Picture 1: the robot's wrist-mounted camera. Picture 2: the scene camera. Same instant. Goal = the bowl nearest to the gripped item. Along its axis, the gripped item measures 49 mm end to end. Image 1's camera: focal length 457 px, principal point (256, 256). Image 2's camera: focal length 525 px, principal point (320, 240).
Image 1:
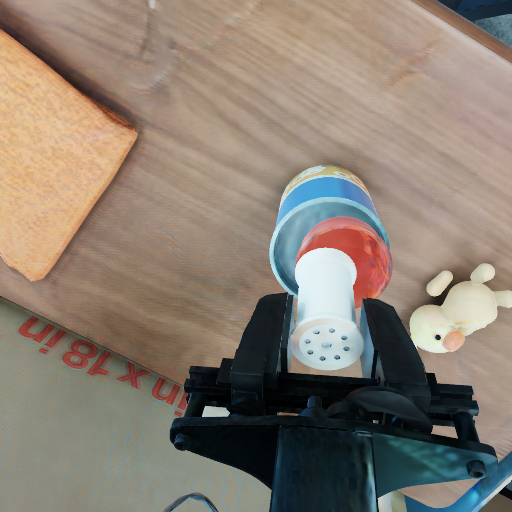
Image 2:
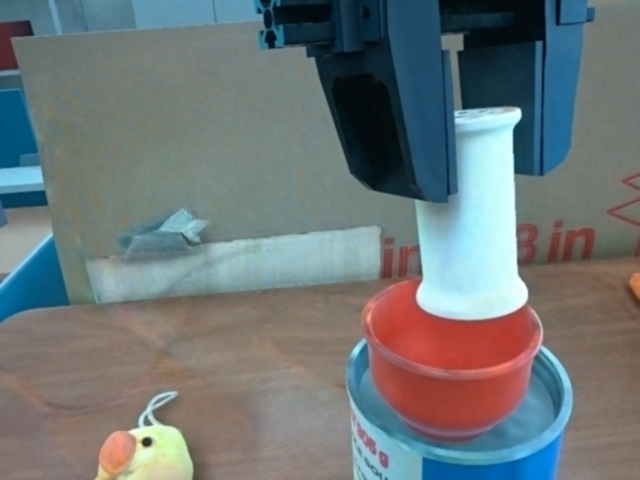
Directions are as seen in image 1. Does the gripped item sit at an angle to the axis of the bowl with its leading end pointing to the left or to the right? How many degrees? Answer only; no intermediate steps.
right, 1.8°

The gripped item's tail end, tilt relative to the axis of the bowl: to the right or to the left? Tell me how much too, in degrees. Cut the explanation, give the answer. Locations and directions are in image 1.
left, 1.8°

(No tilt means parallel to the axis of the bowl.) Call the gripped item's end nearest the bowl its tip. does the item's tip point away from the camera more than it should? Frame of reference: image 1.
no

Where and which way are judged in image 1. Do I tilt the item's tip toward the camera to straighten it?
No.

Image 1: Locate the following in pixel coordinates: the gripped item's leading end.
(325, 273)

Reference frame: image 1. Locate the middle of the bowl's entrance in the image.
(343, 269)

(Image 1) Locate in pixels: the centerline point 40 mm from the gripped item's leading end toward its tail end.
(326, 329)

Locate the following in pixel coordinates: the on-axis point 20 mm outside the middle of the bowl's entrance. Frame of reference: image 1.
(346, 289)

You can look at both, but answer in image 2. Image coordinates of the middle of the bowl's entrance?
(448, 317)

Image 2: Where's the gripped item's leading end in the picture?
(470, 296)

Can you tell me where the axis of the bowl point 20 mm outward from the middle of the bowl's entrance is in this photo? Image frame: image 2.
(451, 251)

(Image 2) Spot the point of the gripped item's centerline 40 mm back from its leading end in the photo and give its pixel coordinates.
(460, 151)

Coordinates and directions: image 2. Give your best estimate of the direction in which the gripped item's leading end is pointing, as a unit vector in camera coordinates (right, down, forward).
[0.15, 0.95, 0.28]

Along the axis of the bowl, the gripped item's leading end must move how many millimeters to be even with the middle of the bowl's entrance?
3.0 mm

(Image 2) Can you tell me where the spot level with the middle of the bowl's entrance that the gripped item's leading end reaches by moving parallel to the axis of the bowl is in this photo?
(470, 306)

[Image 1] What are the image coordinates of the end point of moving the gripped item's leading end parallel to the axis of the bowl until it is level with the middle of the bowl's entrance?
(325, 270)
